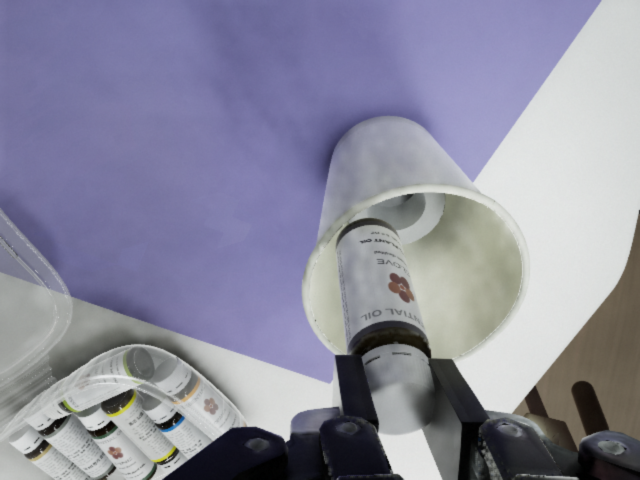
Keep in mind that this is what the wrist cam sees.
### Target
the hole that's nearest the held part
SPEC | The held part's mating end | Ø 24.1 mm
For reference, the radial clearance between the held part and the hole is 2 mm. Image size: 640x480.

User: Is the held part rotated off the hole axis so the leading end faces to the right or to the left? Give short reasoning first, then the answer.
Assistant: Leading end at (367,243)
50 mm back along its center line: (385,337)
If it were straight, that would be at (379,335)
The difference has a component of 5.5 px to the right
At about 3.35 px/mm, that's 5.5 / 3.35 = 1.6 mm
Its rear end leans asin(1.6 / 50) = 2° that way, so its leading end points to the left
So: Left
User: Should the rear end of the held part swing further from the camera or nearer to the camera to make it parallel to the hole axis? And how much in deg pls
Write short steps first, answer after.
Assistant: If it were straight, the held part would be seen about 34° from end-on
It's seen about 35° from end-on
Its rear end leans 35 - 34 = 1° further from the camera, so its leading end points nearer to the camera
So: 1° nearer
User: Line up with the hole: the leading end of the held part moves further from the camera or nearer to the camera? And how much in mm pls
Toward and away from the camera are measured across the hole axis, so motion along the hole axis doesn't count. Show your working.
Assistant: Leading end at (367,243), hole at (395,204)
Gap along the axis ≈ 56.1 mm
Pushed straight in, it lands at (358,173)
Its miss has a component of 37.4 px nearer to the camera
Scale that way ≈ 1.93 px/mm
Offset = 37.4 / 1.93 = 19.4 mm
So: 19.4 mm further
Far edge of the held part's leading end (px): (372,267)
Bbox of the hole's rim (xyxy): [365, 177, 425, 230]
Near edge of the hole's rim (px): (390,178)
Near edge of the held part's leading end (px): (361,216)
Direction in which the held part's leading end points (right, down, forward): [-0.04, -0.56, 0.83]
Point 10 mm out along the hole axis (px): (397,216)
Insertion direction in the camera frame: [-0.01, -0.55, 0.84]
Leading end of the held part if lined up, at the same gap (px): (411,277)
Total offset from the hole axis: 23.9 mm
